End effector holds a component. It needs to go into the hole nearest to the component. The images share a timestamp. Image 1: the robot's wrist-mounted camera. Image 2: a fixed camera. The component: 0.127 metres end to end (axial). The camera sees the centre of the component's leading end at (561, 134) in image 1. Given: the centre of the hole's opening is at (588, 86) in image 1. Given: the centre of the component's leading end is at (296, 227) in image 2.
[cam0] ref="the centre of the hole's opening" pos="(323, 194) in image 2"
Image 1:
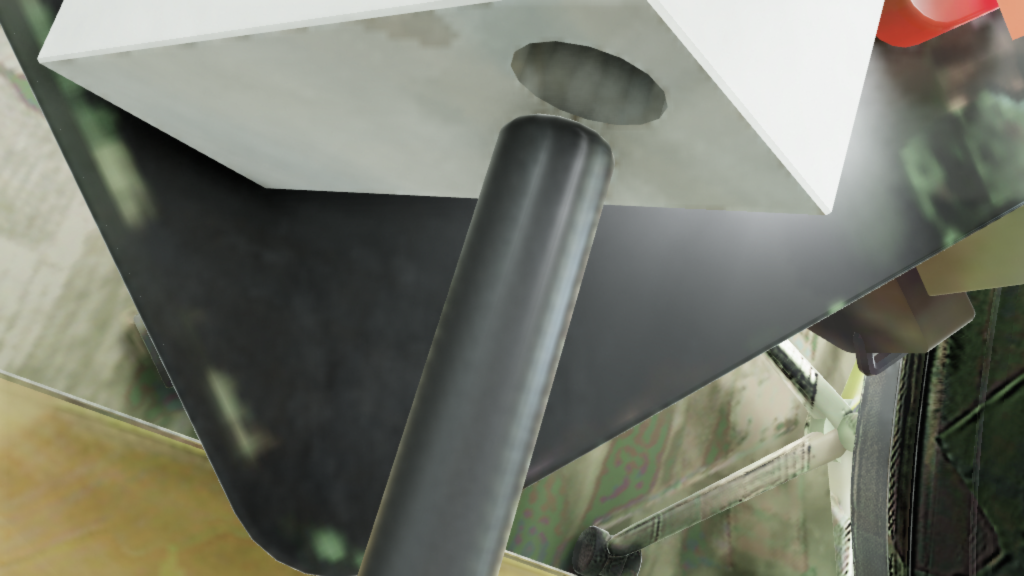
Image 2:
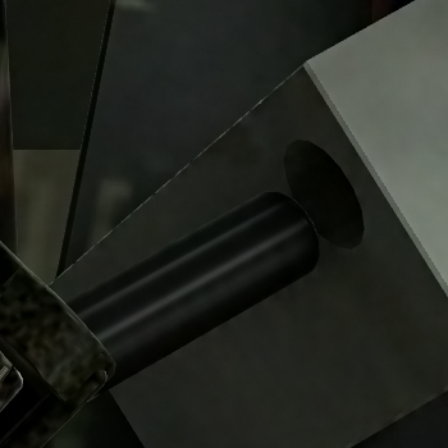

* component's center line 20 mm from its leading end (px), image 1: (498, 346)
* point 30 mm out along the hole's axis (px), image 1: (482, 417)
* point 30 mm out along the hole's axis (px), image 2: (117, 315)
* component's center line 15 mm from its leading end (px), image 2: (195, 284)
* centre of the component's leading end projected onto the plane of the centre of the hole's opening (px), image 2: (322, 212)
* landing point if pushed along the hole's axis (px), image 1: (574, 95)
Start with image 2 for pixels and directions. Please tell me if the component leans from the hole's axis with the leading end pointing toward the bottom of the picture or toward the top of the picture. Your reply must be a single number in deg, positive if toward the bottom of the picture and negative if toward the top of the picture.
0.8
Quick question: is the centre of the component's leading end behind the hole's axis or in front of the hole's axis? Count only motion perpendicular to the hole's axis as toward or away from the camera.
behind
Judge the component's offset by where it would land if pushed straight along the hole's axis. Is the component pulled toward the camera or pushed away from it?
pushed
